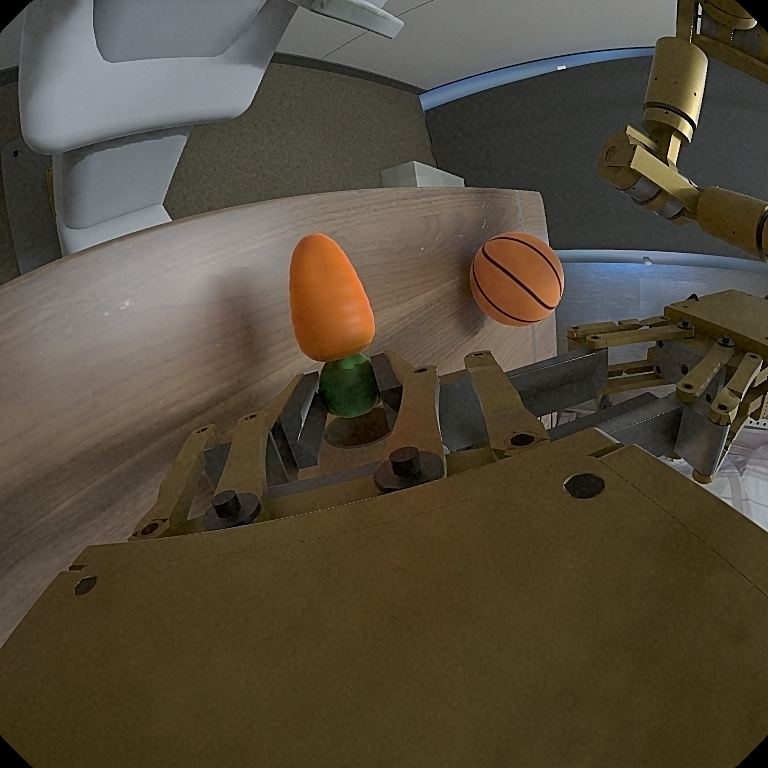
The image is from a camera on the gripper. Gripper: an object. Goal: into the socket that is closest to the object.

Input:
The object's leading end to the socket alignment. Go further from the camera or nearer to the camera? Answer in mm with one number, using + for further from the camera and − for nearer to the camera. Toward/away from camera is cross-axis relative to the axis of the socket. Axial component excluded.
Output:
7.4
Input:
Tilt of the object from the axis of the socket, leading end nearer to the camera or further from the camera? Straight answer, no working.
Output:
Nearer
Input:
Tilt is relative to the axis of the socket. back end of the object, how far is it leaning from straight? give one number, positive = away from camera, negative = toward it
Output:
+13°
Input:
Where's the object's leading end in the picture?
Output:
(358, 414)
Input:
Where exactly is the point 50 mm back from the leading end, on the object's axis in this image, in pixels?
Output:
(332, 319)
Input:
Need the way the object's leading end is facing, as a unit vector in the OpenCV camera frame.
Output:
[0.24, 0.95, 0.18]
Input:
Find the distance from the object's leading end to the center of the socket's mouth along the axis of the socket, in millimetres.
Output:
11.1 mm
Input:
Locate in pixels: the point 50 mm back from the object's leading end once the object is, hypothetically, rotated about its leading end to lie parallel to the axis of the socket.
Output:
(332, 321)
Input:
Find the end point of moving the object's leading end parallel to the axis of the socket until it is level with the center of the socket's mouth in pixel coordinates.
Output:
(363, 431)
